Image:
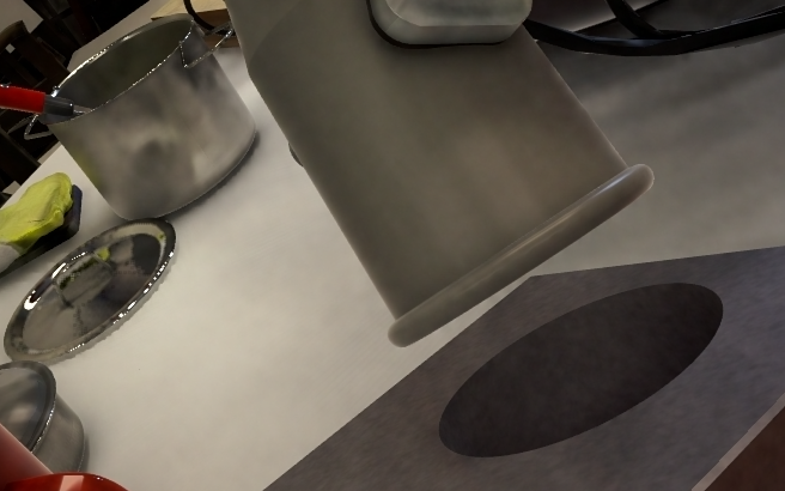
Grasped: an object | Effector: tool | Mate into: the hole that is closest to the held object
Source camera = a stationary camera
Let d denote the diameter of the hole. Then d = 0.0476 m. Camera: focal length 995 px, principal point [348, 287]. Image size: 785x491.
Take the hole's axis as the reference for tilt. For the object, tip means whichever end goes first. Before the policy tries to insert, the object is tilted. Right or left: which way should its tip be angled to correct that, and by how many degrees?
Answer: Left, 4.9 degrees

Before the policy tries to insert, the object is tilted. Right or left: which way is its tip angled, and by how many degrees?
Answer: Right, 4.9 degrees

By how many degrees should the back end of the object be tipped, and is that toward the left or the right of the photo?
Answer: 4.9°, toward the right.

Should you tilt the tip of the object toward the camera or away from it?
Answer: away
